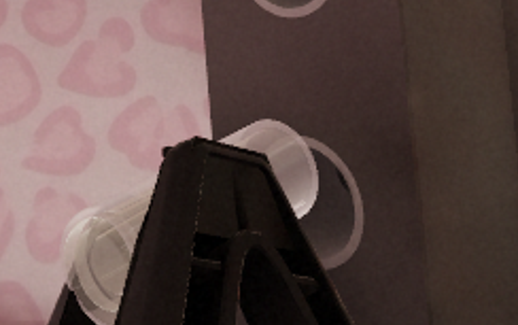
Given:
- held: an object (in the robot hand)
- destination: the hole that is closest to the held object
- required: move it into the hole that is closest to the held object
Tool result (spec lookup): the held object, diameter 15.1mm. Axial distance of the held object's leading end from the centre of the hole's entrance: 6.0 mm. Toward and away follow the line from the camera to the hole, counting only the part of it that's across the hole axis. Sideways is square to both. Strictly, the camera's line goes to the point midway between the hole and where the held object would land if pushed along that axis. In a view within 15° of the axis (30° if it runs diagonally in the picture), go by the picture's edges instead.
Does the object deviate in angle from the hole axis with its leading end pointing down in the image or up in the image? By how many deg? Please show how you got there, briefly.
Leading end at (276, 169)
30 mm back along its center line: (138, 248)
If it were straight, that would be at (138, 237)
The difference has a component of 9.3 px down in the image
At about 8.49 px/mm, that's 9.3 / 8.49 = 1.1 mm
Its back end leans asin(1.1 / 30) = 2° that way, so its leading end points up in the image
So: Up, 2°
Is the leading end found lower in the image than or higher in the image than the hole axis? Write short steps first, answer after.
Leading end at (276, 169), hole at (306, 201)
Gap along the axis ≈ 6.0 mm
Pushed straight in, it lands at (298, 158)
Its miss has a component of 42.1 px up in the image
Scale that way ≈ 6.79 px/mm
Offset = 42.1 / 6.79 = 6.2 mm
So: Higher
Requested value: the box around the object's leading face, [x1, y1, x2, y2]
[237, 119, 318, 219]
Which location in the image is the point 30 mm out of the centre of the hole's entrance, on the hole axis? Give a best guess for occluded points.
(179, 274)
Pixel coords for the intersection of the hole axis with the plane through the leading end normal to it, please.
(284, 214)
